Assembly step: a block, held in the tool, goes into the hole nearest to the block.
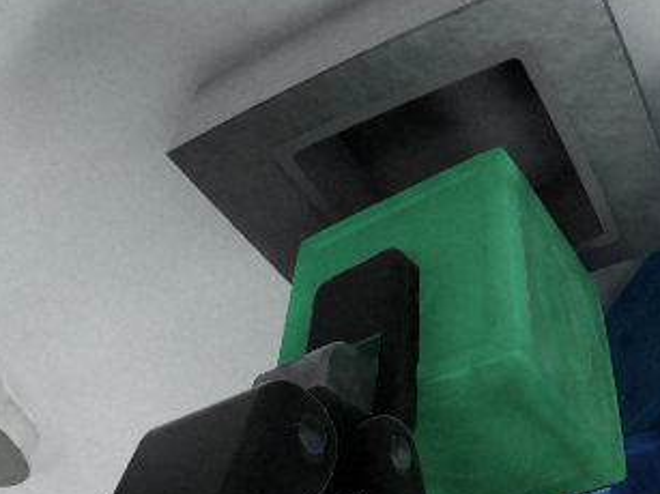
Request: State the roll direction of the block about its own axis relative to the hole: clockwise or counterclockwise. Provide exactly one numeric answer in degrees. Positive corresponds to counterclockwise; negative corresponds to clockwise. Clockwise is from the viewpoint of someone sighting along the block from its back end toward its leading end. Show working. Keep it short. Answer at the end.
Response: Across its leading end, its midline runs from (363, 302) to (556, 221)
Matched to the hole, that would run from (359, 297) to (560, 227)
So it's rolled about 4° counterclockwise
Final answer: 4

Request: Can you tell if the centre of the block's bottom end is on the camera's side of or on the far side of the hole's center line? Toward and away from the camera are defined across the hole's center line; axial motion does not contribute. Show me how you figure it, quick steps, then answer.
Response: Leading end at (454, 264), hole at (455, 195)
Gap along the axis ≈ 9.2 mm
Pushed straight in, it lands at (455, 237)
Its miss has a component of 41.8 px away from the camera
Scale that way ≈ 3.01 px/mm
Offset = 41.8 / 3.01 = 13.9 mm
Final answer: far side

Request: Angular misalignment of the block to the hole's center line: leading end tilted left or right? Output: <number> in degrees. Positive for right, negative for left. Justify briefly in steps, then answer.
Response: Leading end at (454, 264)
50 mm back along its center line: (458, 449)
If it were straight, that would be at (451, 450)
The difference has a component of 6.6 px right
At about 5.08 px/mm, that's 6.6 / 5.08 = 1.3 mm
Its back end leans asin(1.3 / 50) = 1° that way, so its leading end points left
Final answer: -1
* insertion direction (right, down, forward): [0.09, -0.75, 0.66]
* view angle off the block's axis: 47°
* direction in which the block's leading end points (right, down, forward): [0.06, -0.74, 0.66]
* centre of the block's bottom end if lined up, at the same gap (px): (455, 222)
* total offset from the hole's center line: 13.9 mm
